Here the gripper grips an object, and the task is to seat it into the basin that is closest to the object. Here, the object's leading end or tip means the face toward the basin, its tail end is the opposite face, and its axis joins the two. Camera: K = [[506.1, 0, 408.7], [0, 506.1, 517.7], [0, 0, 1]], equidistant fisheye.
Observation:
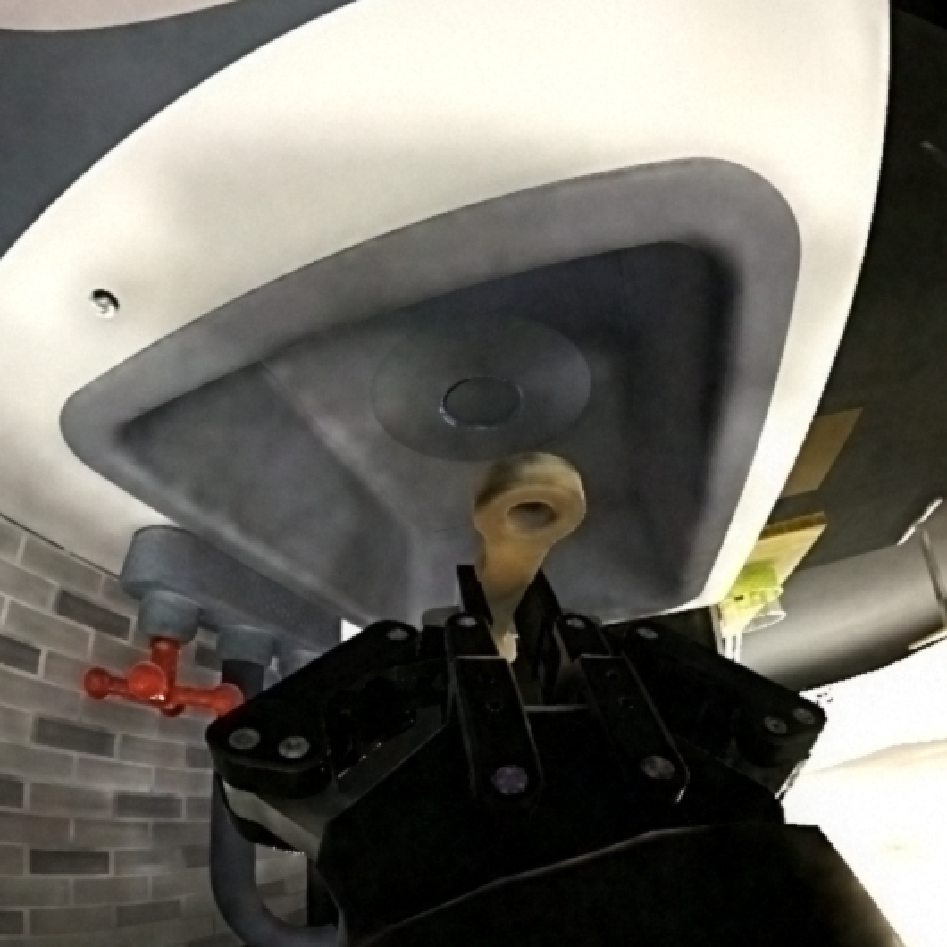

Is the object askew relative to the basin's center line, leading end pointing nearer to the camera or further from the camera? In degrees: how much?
8 degrees further
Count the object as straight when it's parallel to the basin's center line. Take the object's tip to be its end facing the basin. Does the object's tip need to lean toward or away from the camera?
It needs to lean toward the camera.
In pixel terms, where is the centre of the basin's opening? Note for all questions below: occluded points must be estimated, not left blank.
(490, 551)
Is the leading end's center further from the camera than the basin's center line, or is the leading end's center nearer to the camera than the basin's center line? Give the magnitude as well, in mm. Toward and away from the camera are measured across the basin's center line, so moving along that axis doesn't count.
10.2 mm further
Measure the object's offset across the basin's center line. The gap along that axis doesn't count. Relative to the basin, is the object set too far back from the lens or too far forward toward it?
Too far back from the lens, 10.2 mm.
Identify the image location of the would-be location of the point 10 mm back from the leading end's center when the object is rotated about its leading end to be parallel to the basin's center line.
(496, 624)
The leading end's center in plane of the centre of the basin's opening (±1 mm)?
no
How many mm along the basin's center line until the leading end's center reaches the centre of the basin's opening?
14.7 mm
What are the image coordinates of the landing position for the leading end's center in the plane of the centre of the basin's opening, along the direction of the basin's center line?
(491, 562)
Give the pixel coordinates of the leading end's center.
(494, 598)
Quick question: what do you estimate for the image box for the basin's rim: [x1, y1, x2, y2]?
[91, 226, 743, 642]
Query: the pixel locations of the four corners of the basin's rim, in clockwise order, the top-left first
(91, 438), (743, 226), (676, 602), (410, 642)
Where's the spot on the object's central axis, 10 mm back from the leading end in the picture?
(496, 622)
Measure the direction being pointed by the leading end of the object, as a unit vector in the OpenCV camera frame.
[0.02, -0.81, 0.58]
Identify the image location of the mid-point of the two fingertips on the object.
(495, 592)
